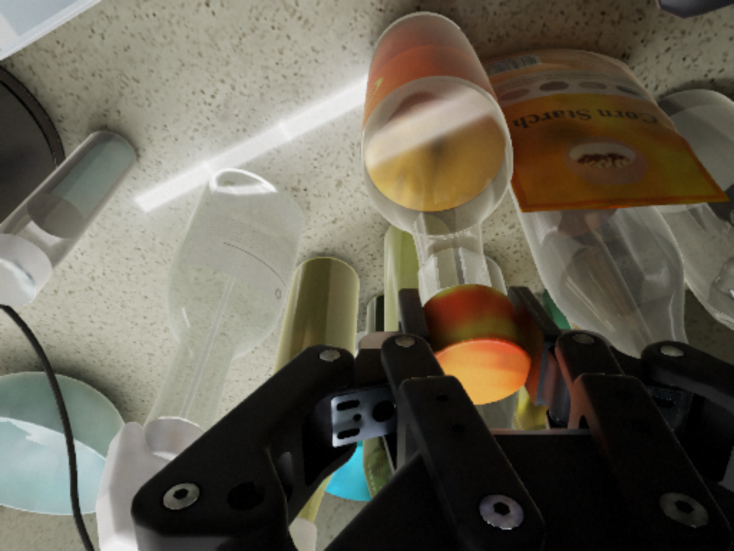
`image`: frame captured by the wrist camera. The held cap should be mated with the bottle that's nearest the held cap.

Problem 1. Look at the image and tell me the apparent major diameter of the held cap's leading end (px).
97 px
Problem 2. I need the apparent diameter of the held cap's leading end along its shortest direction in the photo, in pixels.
65 px
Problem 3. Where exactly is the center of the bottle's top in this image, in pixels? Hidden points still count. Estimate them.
[459, 312]
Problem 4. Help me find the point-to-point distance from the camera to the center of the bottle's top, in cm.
17.0 cm
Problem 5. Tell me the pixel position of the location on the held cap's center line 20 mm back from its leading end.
[475, 367]
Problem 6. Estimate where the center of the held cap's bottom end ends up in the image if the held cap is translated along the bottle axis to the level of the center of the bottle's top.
[463, 307]
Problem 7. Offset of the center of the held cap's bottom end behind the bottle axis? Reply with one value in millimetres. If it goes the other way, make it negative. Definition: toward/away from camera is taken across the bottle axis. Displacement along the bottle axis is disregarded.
-2
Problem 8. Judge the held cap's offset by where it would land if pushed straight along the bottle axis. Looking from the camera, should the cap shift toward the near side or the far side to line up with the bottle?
Far side
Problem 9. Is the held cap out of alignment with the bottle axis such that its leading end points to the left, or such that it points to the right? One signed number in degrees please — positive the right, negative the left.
-1
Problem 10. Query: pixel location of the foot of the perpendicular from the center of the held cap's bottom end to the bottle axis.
[460, 322]
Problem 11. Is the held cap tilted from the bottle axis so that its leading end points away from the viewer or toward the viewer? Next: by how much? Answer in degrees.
Toward, 1°
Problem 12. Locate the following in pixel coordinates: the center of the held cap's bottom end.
[465, 317]
